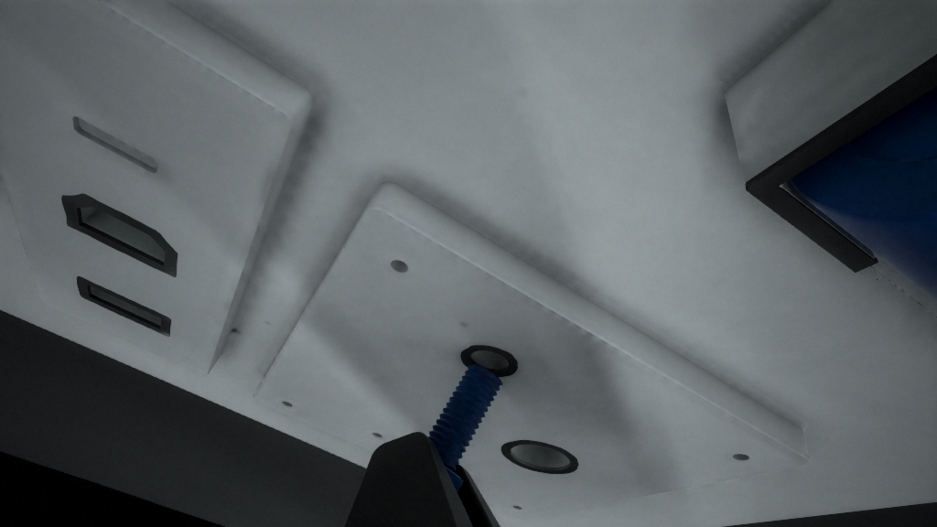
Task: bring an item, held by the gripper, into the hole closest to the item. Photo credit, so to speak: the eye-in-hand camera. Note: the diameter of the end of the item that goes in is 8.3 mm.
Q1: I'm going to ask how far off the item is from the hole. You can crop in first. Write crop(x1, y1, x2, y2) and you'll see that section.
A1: crop(380, 300, 560, 480)
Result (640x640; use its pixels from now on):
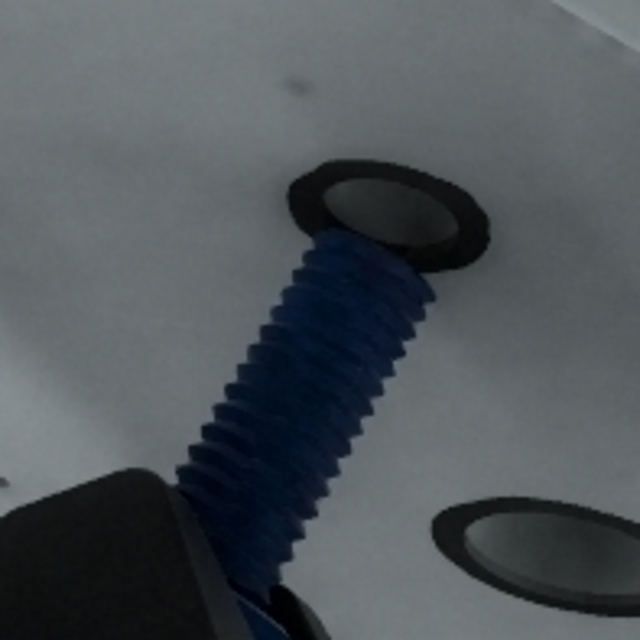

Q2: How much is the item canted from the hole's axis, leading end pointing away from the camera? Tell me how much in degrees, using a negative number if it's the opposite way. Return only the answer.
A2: -13

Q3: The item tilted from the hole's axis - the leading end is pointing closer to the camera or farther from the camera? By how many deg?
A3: Closer, 13°

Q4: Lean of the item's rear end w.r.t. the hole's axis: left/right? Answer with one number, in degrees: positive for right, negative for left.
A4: -17

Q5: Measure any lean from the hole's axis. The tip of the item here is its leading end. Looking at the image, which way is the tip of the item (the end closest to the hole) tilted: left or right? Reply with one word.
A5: right

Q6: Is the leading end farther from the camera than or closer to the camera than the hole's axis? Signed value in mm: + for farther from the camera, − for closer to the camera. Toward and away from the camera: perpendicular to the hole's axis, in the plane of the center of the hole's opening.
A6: -1

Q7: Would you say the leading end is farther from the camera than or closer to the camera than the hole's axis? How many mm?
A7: Closer, 1 mm

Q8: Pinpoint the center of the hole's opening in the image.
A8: (388, 219)

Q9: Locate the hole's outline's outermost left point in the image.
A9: (319, 201)

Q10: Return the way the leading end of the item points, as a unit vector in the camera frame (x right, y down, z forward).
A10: [0.51, -0.75, 0.42]

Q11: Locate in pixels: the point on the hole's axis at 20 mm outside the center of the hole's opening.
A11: (313, 534)

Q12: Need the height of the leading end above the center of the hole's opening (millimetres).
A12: 3 mm

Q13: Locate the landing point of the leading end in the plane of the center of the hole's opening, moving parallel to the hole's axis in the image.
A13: (388, 215)

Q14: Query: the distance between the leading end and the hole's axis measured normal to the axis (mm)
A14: 1 mm
